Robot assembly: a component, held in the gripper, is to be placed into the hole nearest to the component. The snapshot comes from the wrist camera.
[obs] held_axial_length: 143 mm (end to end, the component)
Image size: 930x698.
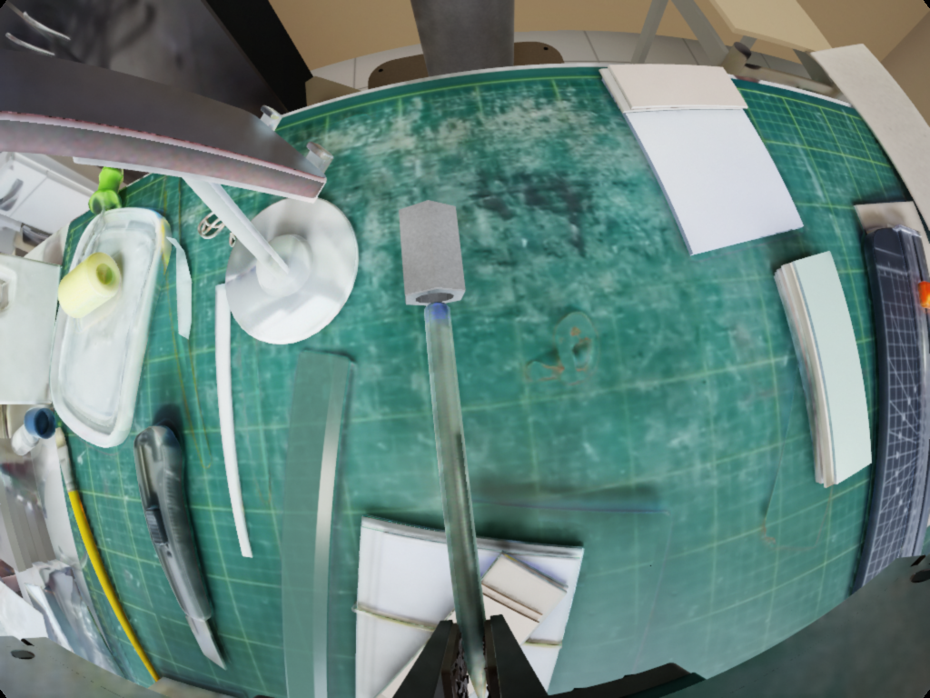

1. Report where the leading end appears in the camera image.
(436, 306)
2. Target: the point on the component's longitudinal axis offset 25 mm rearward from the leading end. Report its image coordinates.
(443, 372)
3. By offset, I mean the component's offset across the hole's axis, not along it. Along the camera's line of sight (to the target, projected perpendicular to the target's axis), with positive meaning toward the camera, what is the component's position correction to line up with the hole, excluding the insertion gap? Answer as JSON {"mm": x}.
{"mm": -9.9}
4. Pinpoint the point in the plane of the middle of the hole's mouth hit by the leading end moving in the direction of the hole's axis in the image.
(435, 291)
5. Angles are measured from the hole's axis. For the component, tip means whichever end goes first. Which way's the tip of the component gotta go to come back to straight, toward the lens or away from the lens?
Toward
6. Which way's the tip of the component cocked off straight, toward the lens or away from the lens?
Away
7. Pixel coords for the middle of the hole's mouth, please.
(434, 298)
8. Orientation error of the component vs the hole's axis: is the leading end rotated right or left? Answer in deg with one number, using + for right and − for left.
0.4
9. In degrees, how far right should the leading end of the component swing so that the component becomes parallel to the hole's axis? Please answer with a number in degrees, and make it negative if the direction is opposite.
-0.4
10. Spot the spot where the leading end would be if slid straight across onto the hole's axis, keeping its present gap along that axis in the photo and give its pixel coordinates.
(436, 312)
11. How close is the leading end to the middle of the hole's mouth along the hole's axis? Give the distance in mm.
5.8 mm
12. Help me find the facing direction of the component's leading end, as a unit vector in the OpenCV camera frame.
[-0.11, -0.93, 0.35]
